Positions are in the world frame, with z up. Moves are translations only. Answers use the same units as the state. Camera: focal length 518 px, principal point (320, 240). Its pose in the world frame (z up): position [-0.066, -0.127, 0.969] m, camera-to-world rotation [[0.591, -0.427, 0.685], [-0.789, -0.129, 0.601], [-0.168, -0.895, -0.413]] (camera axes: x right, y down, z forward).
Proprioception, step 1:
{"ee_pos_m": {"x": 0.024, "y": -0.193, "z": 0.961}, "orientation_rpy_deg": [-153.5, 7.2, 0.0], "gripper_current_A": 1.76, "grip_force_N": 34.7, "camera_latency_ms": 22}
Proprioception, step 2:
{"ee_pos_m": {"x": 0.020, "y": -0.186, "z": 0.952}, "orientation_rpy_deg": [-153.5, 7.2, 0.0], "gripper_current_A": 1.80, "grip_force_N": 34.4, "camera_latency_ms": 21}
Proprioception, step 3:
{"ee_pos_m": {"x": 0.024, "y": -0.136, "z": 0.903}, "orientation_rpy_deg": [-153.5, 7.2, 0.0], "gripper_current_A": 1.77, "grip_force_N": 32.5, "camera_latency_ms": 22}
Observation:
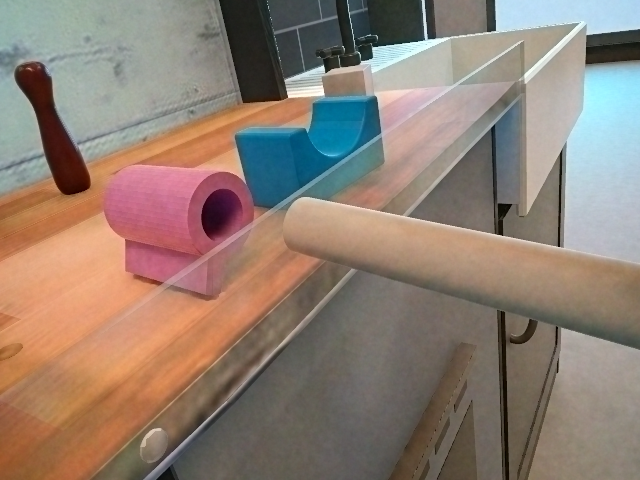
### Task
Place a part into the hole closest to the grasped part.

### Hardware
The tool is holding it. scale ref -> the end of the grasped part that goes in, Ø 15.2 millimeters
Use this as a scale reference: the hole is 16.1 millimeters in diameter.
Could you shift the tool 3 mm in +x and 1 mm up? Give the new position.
{"x": 0.027, "y": -0.136, "z": 0.904}

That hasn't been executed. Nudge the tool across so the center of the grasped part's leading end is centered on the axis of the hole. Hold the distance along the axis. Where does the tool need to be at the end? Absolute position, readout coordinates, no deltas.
{"x": 0.022, "y": -0.136, "z": 0.904}

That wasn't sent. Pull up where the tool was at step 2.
{"x": 0.020, "y": -0.186, "z": 0.952}
